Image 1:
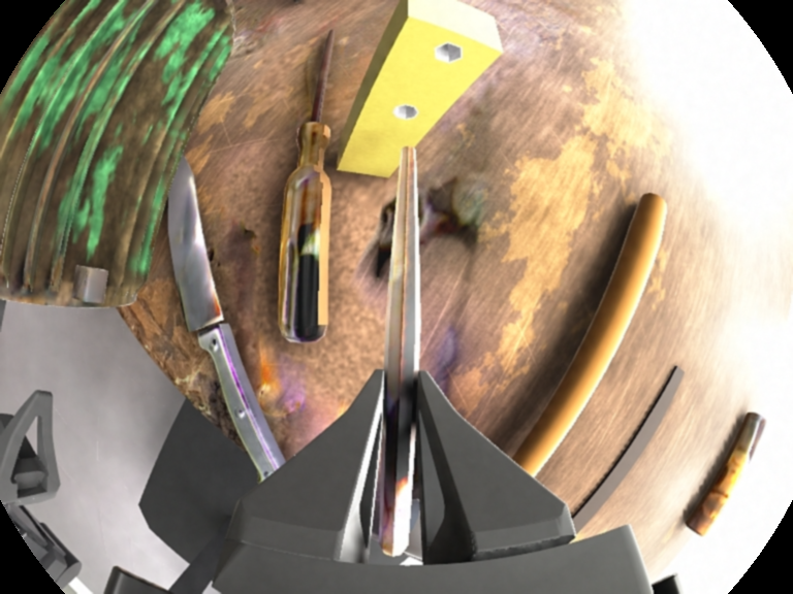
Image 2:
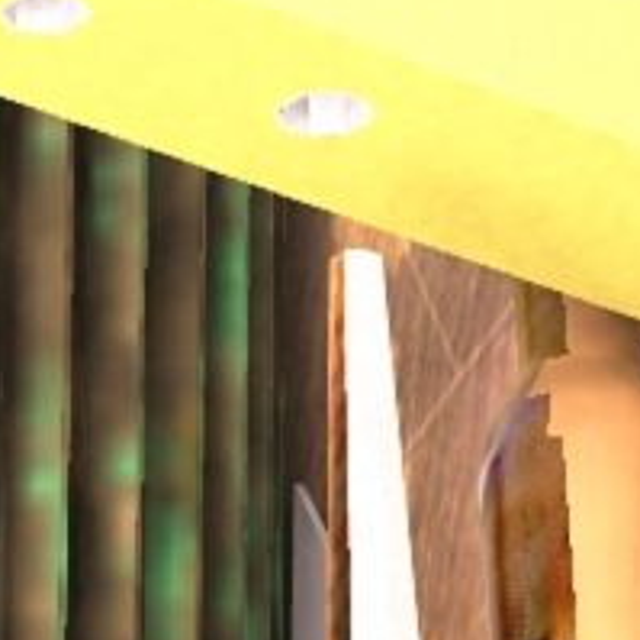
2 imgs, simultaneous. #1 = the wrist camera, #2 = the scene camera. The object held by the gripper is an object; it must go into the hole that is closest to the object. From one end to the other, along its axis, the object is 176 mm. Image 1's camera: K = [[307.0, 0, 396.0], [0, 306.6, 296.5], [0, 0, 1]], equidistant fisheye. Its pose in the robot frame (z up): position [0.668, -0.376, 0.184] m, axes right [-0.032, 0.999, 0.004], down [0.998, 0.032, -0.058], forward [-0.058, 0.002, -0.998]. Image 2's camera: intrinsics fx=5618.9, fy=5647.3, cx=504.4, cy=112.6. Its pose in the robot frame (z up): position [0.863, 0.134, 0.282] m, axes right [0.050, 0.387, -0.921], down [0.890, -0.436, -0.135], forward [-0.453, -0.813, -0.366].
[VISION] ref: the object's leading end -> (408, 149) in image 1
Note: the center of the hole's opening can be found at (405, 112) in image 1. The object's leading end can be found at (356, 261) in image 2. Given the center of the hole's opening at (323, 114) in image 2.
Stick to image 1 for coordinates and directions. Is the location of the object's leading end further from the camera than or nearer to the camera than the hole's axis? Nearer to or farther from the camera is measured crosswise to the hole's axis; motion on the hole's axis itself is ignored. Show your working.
Image 1: leading end at (408, 149), hole at (405, 112)
Image 2: leading end at (356, 261), hole at (323, 114)
Let g be the gap along the axis, d the offset away from image 1's camera, and s the offset to the right in image 1
s ≈ 1.5 mm
In image 1 it looks 15.9 mm out along the axis: 0.79 g + 0.61 d = 15.9
In image 2 it looks 2.9 mm across the axis (right is positive): 0.93 d + 0.36 s = 2.9
Solving: g = 18.2 mm, d = 2.5 mm
Answer: further
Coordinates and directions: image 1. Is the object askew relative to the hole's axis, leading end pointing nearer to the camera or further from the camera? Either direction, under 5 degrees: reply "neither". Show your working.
If it were straight, the object would be seen about 59° from end-on
It's seen about 59° from end-on
Its back end leans 59 - 59 = 0°
Answer: neither
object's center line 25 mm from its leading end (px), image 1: (406, 205)
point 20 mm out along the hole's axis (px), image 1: (404, 150)
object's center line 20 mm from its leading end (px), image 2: (364, 431)
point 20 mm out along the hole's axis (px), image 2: (330, 279)
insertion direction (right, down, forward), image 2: [-0.05, -0.89, 0.45]
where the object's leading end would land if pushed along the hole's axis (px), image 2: (350, 110)
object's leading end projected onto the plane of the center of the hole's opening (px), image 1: (409, 115)
